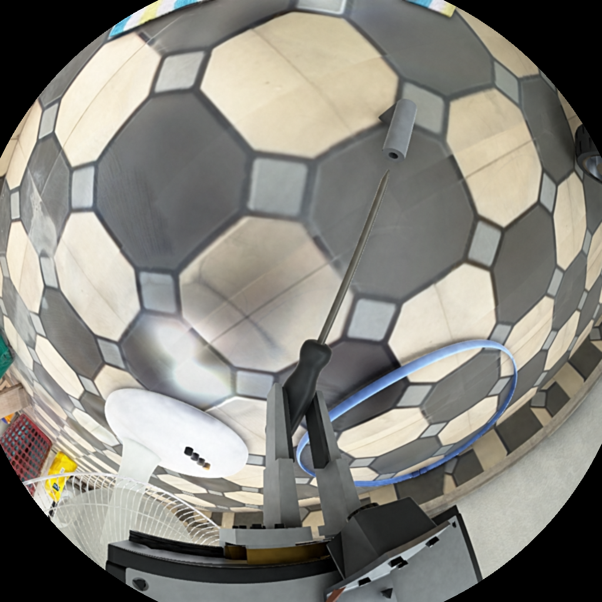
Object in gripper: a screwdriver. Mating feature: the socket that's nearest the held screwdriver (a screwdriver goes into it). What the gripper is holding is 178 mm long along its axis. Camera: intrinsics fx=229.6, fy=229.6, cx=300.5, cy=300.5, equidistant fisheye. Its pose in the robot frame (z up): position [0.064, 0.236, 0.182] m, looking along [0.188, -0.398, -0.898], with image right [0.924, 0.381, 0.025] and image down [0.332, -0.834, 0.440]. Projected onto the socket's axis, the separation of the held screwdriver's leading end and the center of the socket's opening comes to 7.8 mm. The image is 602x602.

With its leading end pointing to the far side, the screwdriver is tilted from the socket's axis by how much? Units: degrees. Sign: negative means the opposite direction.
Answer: -2

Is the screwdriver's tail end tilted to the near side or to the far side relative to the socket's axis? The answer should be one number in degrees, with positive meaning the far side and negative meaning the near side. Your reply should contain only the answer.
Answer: 2

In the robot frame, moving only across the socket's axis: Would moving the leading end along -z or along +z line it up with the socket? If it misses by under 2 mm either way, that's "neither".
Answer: +z

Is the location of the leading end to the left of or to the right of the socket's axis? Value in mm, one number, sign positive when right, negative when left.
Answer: 0

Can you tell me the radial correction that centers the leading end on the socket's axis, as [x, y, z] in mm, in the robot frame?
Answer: [-1.7, 1.6, 4.6]

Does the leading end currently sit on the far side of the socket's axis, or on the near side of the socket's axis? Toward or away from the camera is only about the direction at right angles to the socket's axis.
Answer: Far side

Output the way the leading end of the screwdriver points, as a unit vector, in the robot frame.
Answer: [0.01, 0.96, -0.29]

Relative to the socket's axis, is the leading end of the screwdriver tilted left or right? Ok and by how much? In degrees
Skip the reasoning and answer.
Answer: 1 deg right

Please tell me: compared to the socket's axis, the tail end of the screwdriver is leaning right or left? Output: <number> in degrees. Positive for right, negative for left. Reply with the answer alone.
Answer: -1

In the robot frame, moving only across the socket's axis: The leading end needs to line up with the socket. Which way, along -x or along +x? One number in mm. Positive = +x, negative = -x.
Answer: -2

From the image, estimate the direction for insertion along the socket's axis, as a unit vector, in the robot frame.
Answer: [0.00, 0.95, -0.32]

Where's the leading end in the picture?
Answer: (388, 170)

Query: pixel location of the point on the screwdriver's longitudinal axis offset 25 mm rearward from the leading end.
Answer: (375, 206)

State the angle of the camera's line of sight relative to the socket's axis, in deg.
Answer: 53

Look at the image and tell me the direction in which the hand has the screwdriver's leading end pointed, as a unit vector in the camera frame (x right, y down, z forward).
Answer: [0.37, -0.92, -0.12]

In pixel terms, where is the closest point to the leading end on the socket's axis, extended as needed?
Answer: (390, 165)

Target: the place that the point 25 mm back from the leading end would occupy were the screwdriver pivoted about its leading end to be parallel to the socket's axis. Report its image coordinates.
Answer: (377, 206)

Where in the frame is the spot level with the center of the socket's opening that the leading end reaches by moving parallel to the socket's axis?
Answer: (391, 160)
